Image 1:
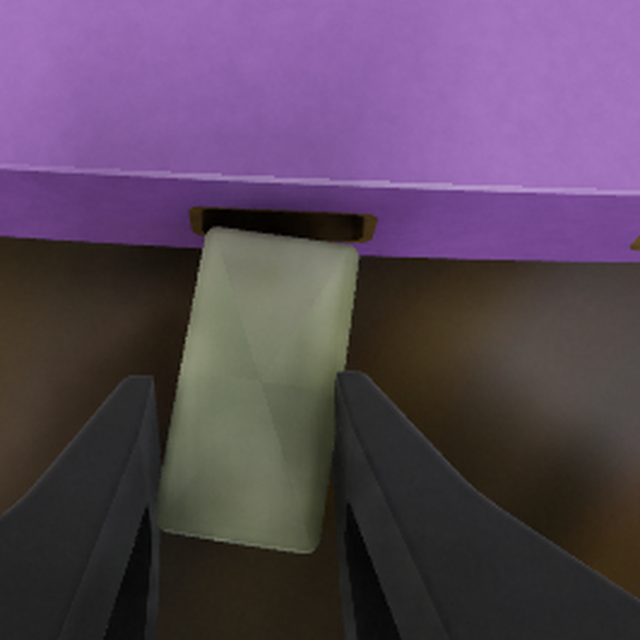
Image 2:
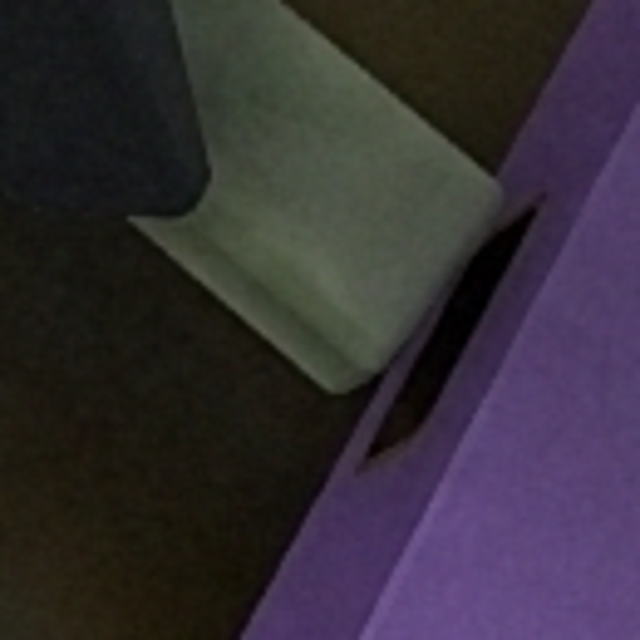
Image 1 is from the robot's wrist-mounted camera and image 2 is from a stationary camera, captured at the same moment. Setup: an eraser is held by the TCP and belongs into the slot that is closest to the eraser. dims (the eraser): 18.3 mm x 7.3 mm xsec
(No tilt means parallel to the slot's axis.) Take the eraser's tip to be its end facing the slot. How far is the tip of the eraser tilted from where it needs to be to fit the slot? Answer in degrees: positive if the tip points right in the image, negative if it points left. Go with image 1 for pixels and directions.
+6°

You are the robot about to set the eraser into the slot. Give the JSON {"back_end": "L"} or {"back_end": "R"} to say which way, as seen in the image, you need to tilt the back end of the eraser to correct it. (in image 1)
{"back_end": "R"}

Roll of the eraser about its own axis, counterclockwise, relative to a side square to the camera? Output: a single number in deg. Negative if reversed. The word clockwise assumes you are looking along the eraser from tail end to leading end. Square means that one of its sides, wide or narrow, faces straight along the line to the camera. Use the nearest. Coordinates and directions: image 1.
2

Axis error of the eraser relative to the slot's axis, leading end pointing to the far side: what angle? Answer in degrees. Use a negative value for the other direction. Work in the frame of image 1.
1

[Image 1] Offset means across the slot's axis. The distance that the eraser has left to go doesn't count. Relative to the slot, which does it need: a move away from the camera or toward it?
away

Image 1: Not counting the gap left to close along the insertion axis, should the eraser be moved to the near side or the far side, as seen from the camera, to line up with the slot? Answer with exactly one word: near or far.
far
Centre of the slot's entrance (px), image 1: (282, 225)
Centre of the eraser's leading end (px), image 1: (283, 243)
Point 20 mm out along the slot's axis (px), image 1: (275, 384)
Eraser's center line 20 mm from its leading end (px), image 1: (257, 404)
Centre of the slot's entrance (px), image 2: (450, 332)
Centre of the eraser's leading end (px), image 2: (427, 297)
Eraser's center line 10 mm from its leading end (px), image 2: (312, 200)
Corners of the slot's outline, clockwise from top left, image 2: (478, 246), (542, 200), (419, 431), (358, 465)
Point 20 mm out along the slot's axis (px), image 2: (209, 163)
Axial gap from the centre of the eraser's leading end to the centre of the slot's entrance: 3.1 mm
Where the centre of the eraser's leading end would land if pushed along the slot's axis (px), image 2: (466, 324)
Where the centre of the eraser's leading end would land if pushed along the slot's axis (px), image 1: (284, 219)

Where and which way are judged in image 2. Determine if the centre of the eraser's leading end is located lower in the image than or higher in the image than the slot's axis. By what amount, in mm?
1.1 mm higher

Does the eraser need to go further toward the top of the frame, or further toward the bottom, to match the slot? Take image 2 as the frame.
Further toward the bottom
